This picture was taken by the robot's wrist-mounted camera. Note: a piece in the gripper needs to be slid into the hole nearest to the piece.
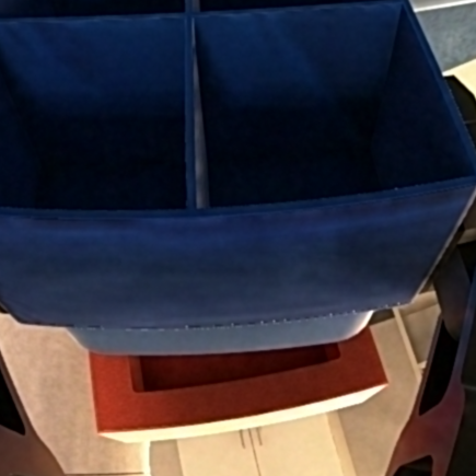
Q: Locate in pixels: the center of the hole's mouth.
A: (219, 288)

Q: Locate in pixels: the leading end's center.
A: (212, 221)

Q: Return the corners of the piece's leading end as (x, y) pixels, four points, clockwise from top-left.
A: (87, 119), (327, 107), (380, 335), (62, 352)

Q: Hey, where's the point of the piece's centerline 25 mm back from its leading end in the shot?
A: (204, 157)

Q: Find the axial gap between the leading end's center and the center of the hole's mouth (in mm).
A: 73.9

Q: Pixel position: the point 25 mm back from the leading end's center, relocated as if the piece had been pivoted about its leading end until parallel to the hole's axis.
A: (205, 164)

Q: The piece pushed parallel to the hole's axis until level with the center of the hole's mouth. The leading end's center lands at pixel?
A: (223, 312)

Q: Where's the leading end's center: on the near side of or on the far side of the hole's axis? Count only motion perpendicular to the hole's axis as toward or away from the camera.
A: Near side

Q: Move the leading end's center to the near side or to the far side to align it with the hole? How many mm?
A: 8.6 mm to the far side

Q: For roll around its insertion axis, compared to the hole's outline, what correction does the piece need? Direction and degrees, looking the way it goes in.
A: Counterclockwise 6°

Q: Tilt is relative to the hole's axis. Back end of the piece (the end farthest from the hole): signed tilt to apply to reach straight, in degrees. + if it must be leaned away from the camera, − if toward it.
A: -4°

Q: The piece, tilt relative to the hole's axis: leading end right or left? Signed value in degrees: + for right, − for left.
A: 0

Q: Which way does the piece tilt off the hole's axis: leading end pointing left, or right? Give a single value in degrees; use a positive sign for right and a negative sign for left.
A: 0
